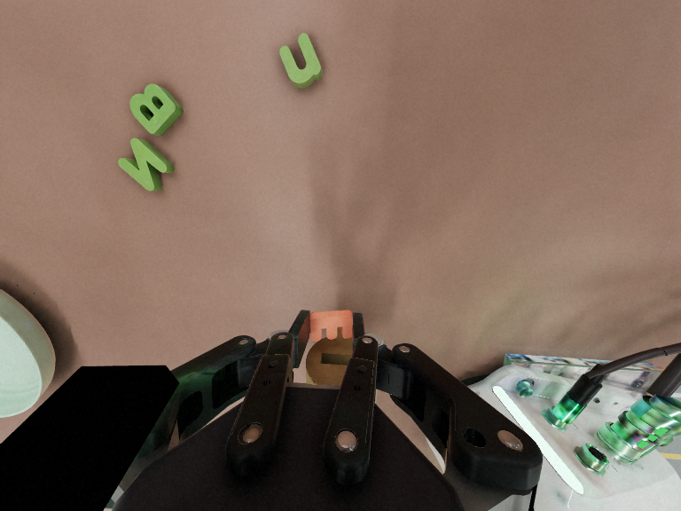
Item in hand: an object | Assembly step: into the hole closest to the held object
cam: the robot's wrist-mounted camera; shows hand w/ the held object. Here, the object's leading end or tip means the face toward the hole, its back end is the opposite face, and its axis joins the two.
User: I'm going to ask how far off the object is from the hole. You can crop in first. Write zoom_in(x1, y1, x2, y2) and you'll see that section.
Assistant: zoom_in(290, 310, 400, 420)
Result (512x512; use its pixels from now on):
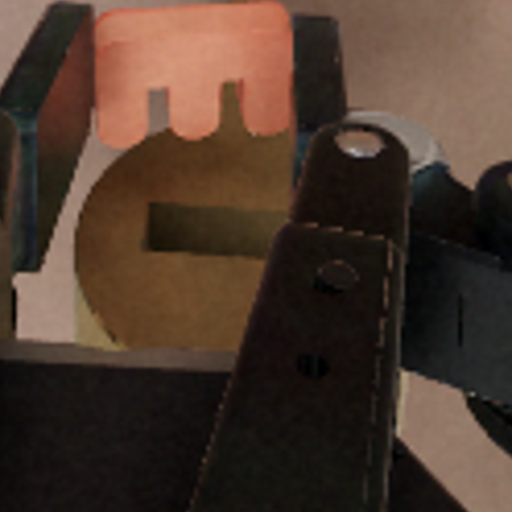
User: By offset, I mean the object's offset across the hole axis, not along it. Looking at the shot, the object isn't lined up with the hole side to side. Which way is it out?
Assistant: Left
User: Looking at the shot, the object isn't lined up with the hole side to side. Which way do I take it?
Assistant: Right
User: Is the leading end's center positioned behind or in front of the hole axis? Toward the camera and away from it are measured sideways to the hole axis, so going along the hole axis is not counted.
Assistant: behind
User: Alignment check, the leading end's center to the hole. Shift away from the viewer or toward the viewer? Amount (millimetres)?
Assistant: 8.8 mm toward
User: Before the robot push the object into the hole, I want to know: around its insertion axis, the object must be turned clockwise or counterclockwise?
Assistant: Clockwise
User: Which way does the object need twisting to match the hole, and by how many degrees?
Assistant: Clockwise, 10.9°
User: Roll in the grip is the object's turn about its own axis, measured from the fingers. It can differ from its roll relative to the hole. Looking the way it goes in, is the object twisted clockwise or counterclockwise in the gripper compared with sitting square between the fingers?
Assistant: It's twisted counterclockwise in the gripper.
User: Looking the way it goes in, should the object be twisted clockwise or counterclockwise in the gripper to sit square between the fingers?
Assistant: It should be twisted clockwise in the gripper.
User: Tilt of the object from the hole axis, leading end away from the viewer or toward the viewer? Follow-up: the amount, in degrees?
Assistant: 0.5 degrees away
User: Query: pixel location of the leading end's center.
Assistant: [192, 125]
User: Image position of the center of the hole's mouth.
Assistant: [249, 232]
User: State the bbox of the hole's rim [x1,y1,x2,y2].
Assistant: [140, 202, 357, 265]
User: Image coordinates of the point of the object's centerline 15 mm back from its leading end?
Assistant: [195, 49]
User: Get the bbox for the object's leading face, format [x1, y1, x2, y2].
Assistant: [100, 102, 286, 150]
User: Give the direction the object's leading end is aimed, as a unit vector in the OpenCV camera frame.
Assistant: [-0.05, 0.94, 0.34]
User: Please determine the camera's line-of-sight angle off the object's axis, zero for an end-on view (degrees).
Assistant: 49.0
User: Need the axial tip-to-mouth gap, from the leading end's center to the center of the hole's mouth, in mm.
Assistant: 12.6
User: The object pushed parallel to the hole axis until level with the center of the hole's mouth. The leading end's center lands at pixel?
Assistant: [189, 186]
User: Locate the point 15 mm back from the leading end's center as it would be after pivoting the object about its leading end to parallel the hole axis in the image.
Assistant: [196, 48]
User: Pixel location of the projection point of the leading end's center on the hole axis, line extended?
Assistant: [254, 169]
